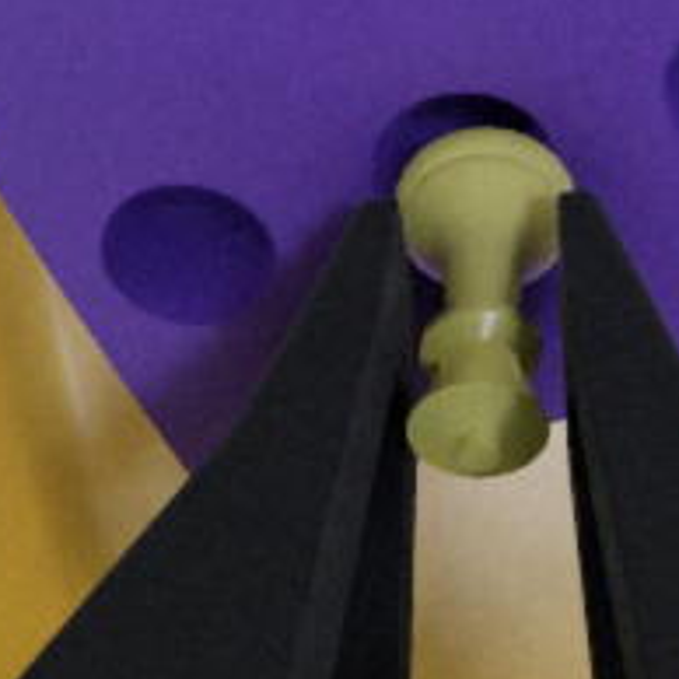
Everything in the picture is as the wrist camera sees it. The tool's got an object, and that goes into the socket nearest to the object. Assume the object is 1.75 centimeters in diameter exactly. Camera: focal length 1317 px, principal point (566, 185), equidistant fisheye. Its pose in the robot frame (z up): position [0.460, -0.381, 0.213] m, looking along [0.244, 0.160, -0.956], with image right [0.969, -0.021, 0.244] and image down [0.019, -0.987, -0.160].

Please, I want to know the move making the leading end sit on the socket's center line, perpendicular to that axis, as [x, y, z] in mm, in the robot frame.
[-2.3, 1.2, 0.9]
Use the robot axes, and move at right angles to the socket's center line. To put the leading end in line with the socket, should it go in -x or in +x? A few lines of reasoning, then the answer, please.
Move right ≈ -2.0 mm, along [0.98, 0.08, 0.19]
Move away from the camera ≈ -1.9 mm, along [0.19, -0.71, -0.68]
x: -2.0 × 0.98 + -1.9 × 0.19 = -2.3 mm
So: -x
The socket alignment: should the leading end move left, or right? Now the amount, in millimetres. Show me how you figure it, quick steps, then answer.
Leading end at (485, 198), socket at (462, 173)
Gap along the axis ≈ 1.9 mm
Pushed straight in, it lands at (484, 187)
Its miss has a component of 20.4 px right
Scale that way ≈ 10.19 px/mm
Offset = 20.4 / 10.19 = 2.0 mm
So: Left, 2.0 mm
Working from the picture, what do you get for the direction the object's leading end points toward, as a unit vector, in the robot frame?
[0.14, 0.71, -0.69]
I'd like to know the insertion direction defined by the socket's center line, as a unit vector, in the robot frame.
[0.08, 0.70, -0.71]
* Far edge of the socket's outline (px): (469, 247)
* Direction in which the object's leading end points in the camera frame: [-0.05, -0.59, 0.81]
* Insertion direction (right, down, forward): [-0.11, -0.58, 0.81]
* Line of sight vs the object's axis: 37°
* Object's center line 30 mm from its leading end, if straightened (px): (508, 419)
